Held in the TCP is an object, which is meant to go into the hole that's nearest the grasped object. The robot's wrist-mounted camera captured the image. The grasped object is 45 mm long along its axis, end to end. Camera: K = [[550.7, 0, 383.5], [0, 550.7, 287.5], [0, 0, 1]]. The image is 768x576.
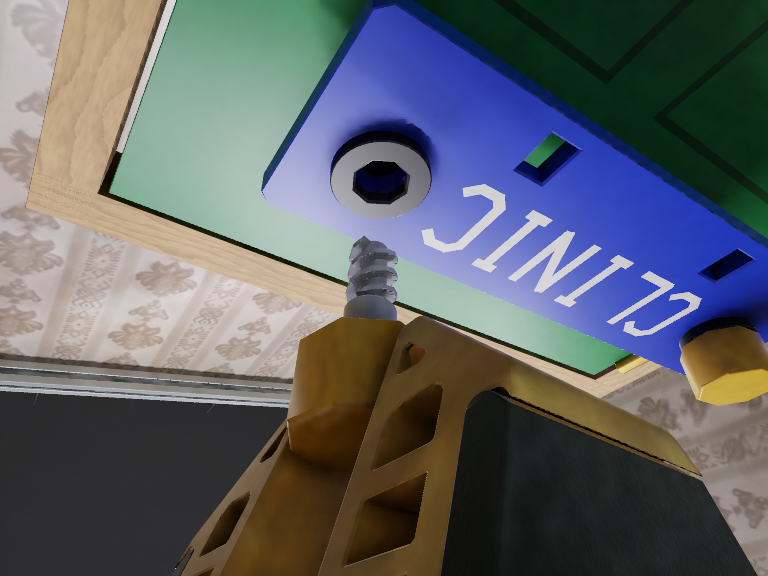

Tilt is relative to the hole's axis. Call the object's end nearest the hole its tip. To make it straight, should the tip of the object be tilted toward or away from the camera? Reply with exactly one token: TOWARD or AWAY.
TOWARD

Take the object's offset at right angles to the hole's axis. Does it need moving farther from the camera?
No.

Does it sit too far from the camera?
Yes.

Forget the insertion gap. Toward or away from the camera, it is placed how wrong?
Too far away from the camera

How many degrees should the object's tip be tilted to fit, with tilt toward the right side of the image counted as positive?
-4°

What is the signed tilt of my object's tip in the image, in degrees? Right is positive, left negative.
4°

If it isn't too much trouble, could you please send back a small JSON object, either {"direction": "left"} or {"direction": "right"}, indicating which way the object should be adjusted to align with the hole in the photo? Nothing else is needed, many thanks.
{"direction": "right"}

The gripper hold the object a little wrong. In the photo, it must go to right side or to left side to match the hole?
Right side
